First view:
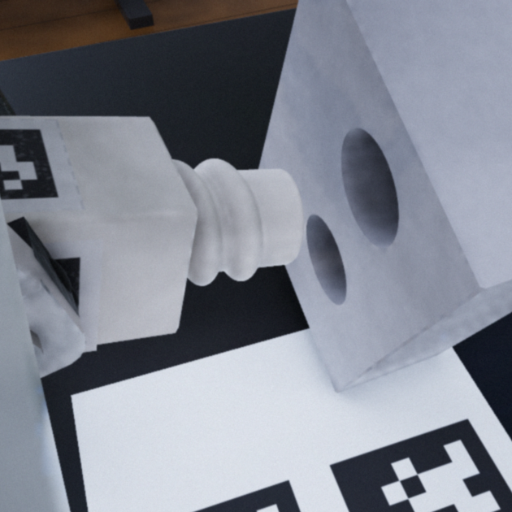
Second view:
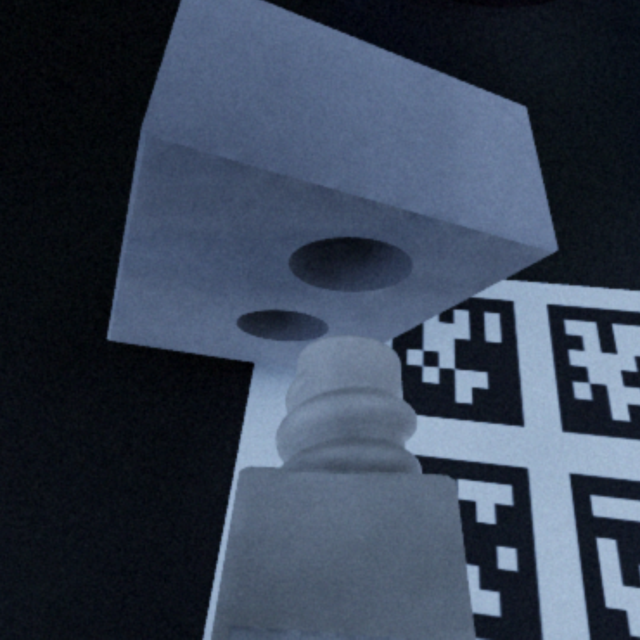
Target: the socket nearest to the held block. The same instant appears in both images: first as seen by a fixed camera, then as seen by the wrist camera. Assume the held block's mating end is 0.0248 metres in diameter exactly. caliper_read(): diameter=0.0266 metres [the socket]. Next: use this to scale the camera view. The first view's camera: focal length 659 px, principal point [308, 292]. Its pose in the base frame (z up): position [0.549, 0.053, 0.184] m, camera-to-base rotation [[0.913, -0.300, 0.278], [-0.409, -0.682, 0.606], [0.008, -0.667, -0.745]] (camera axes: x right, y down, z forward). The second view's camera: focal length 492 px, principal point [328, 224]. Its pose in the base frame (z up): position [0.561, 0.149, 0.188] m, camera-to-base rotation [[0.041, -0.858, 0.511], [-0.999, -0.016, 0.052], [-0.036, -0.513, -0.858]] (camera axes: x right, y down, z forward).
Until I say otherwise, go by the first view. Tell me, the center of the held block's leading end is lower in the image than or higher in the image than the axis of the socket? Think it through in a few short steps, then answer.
Leading end at [283, 217], socket at [368, 189]
Gap along the axis ≈ 20.1 mm
Pushed straight in, it lands at [367, 192]
Its miss has a component of 3.0 px toward the bottom of the picture
Scale that way ≈ 4.62 px/mm
Offset = 3.0 / 4.62 = 0.6 mm
=> lower

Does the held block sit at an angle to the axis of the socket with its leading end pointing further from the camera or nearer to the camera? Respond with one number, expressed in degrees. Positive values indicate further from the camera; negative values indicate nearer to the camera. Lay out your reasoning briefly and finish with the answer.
If it were straight, the held block would be seen about 74° from end-on
It's seen about 64° from end-on
Its back end leans 74 - 64 = 10° nearer to the camera, so its leading end points further from the camera
=> 10

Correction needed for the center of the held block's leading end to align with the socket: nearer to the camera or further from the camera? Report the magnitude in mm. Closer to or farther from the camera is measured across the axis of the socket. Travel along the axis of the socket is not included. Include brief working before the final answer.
The first view: leading end at [283, 217], socket at [368, 189]
The second view: leading end at [348, 361], socket at [350, 267]
Let g be the gap along the axis, d the offset away from the first view's camera, and s the offset downward in the first view
s ≈ 0.7 mm
In the first view it looks 18.6 mm out along the axis: 0.92 g + 0.4 d = 18.6
In the second view it looks 0.1 mm across the axis (right is positive): -0.72 d + 0.69 s = 0.1
Solving: g = 20.0 mm, d = 0.5 mm
=> nearer, 0.5 mm

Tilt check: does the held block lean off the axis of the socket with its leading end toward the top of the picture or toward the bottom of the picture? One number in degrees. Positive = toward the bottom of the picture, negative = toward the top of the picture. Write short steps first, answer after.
Leading end at [283, 217]
30 mm back along its center line: [140, 227]
If it were straight, that would be at [142, 257]
The difference has a component of 29.4 px toward the top of the picture
At about 5.22 px/mm, that's 29.4 / 5.22 = 5.6 mm
Its back end leans asin(5.6 / 30) = 11° that way, so its leading end points toward the bottom of the picture
=> 11
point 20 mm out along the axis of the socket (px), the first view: [283, 213]
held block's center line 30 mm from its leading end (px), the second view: [345, 538]
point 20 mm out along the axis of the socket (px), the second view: [348, 360]
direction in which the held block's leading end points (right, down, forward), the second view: [0.05, -0.70, 0.72]
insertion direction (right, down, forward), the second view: [0.04, -0.86, 0.51]
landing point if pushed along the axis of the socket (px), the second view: [350, 269]

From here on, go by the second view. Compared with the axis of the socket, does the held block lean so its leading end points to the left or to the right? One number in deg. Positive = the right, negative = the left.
0

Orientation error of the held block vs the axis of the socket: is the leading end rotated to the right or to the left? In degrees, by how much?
0°
